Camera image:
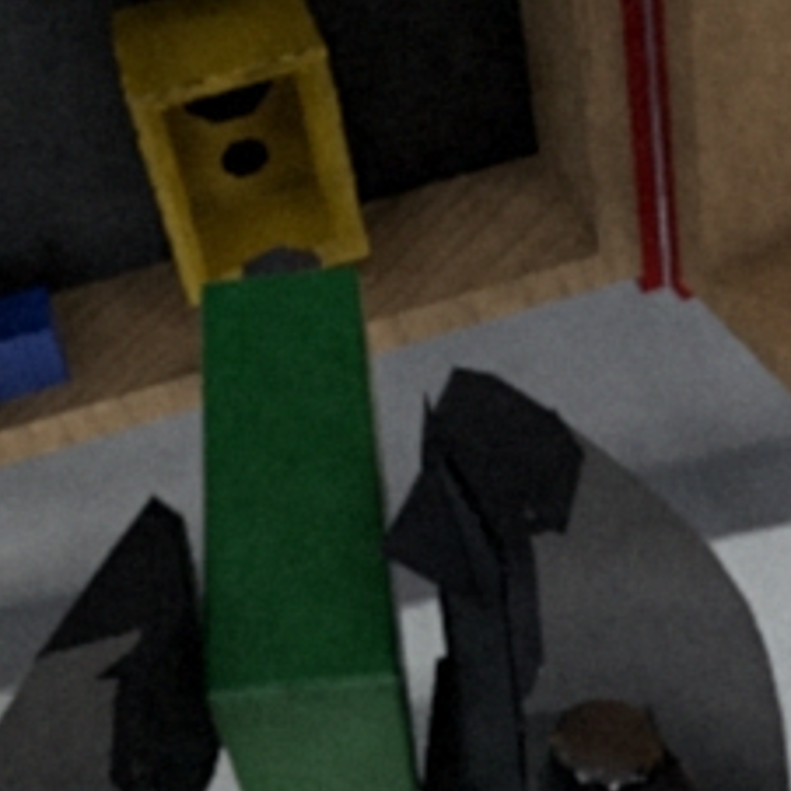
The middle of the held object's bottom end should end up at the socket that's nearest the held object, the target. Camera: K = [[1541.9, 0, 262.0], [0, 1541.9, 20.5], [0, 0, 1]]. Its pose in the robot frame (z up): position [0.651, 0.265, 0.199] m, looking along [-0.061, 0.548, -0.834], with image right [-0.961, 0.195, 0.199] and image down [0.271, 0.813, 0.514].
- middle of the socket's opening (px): (255, 183)
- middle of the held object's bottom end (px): (288, 296)
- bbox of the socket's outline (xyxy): [149, 65, 351, 291]
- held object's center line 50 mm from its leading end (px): (313, 689)
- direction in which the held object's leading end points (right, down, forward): [-0.04, -0.67, 0.74]
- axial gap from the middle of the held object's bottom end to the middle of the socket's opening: 2.3 cm
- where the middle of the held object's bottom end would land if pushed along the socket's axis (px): (253, 186)
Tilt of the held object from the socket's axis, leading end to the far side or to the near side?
near side
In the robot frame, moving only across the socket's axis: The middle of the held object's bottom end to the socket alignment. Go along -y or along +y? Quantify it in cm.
0.0 cm
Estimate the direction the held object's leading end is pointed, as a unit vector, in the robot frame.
[-0.19, -0.15, -0.97]
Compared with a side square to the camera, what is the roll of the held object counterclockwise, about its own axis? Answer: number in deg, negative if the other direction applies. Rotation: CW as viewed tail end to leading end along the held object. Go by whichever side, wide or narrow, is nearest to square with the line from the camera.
5
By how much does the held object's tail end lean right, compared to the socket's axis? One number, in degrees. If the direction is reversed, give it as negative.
-11
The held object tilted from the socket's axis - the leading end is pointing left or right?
right
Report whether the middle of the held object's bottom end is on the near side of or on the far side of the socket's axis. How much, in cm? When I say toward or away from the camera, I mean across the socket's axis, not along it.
0.0 cm
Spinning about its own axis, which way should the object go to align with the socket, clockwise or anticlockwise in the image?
It should go anticlockwise.
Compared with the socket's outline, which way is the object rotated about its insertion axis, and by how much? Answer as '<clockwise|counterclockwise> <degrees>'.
clockwise 3
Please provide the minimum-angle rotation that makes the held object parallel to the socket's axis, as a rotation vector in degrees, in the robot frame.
[9, -11, 0]
